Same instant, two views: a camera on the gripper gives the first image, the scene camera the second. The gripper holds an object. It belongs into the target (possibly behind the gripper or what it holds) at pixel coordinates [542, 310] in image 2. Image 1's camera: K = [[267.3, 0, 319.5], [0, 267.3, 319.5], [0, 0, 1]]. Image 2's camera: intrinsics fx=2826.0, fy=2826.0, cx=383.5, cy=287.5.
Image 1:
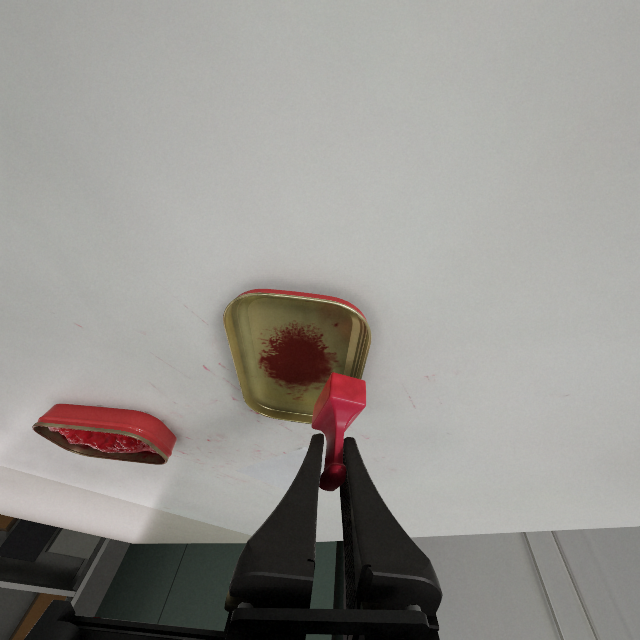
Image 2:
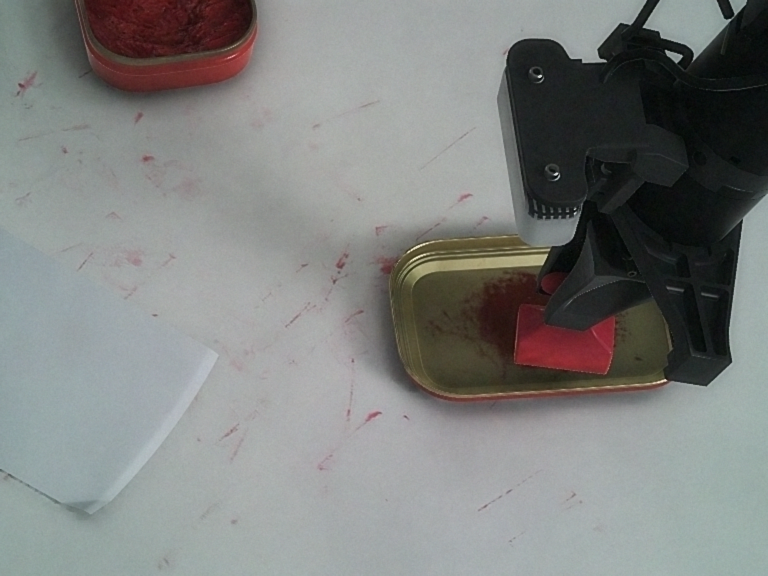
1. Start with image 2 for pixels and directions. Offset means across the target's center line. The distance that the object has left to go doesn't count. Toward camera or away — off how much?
26.2 mm toward the camera.
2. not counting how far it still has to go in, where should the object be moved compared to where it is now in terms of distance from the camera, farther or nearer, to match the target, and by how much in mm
farther, 26.2 mm
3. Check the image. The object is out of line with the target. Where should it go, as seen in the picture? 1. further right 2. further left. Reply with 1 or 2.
2
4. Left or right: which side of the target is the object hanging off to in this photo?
right
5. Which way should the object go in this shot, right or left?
It should go left.
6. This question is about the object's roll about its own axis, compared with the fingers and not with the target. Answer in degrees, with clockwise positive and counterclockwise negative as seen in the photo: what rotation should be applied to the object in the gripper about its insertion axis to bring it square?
-13°
